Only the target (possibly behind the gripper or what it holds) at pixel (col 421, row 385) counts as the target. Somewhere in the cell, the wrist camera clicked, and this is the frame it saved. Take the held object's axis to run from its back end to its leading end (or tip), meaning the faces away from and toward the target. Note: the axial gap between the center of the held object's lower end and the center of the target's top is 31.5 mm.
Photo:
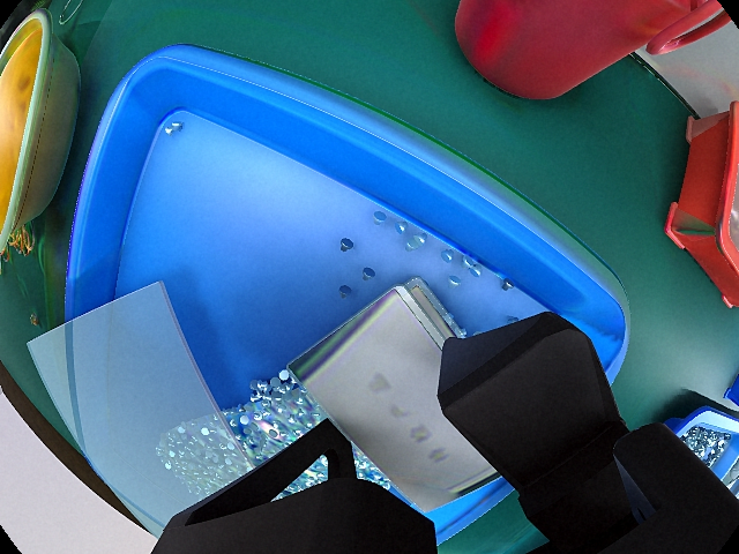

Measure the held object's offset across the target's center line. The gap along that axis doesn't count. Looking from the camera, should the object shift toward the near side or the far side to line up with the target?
Far side
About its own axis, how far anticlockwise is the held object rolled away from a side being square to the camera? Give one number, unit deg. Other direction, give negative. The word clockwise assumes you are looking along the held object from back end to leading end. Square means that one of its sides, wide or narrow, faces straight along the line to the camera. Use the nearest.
36
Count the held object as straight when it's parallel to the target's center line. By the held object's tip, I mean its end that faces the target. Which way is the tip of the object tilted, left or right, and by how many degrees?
Right, 3 degrees
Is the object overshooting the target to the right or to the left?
left
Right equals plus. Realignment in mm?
4 mm
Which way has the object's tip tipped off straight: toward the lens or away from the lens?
Away from the lens, by 7°.
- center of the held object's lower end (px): (416,421)
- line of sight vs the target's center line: 33 degrees
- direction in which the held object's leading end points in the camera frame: [0.15, -0.11, 0.98]
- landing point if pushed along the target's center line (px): (412,381)
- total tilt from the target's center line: 8 degrees
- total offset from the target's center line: 5 mm
